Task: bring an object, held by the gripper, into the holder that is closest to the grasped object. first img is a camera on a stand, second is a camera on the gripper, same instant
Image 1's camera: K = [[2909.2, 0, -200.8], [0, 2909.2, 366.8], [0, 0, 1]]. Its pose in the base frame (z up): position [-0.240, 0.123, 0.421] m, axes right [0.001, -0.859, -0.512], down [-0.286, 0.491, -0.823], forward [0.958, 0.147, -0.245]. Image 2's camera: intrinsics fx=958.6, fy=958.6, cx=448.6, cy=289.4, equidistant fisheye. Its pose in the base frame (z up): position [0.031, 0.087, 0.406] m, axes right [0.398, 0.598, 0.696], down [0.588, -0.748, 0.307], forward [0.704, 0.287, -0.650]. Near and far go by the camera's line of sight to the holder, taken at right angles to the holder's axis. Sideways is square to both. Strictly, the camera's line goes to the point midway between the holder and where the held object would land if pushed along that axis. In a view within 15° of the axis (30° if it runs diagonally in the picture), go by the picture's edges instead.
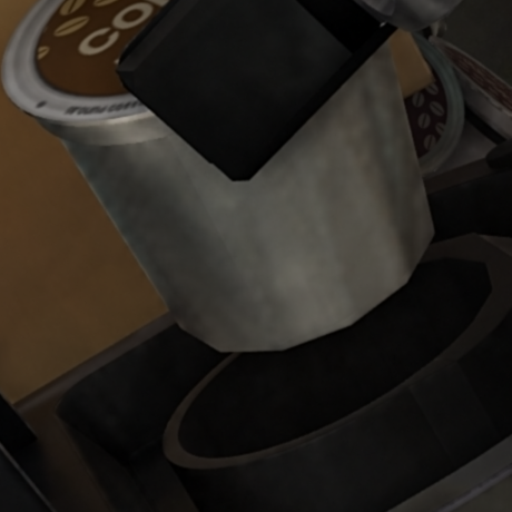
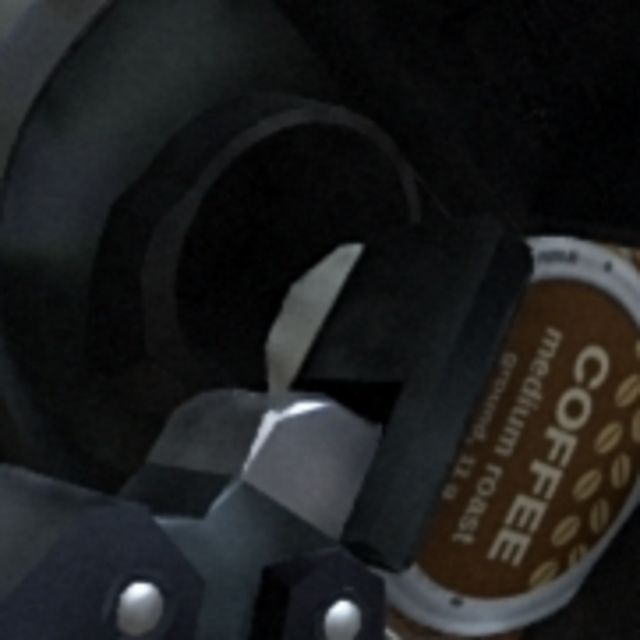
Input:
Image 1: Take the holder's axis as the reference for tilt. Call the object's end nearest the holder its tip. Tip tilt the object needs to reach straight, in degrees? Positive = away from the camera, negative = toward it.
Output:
-15°
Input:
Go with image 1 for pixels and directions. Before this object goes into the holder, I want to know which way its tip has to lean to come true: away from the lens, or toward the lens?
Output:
Toward the lens
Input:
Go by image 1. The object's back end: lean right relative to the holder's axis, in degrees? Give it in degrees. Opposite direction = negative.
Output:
4
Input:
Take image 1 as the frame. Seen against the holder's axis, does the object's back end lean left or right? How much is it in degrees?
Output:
4° right
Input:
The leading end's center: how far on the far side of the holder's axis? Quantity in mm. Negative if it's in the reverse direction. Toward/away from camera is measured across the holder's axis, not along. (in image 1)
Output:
16
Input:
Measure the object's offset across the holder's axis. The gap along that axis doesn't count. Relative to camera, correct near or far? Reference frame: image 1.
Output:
Near
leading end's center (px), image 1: (305, 266)
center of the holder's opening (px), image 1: (333, 358)
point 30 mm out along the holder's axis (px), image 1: (224, 164)
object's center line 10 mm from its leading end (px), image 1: (279, 208)
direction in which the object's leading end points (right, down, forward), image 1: [0.44, 0.76, 0.49]
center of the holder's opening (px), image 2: (301, 267)
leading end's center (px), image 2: (368, 354)
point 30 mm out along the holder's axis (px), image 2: (433, 332)
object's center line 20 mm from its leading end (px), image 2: (432, 389)
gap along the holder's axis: 8 mm
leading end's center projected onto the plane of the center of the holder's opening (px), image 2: (338, 337)
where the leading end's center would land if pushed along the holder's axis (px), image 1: (332, 314)
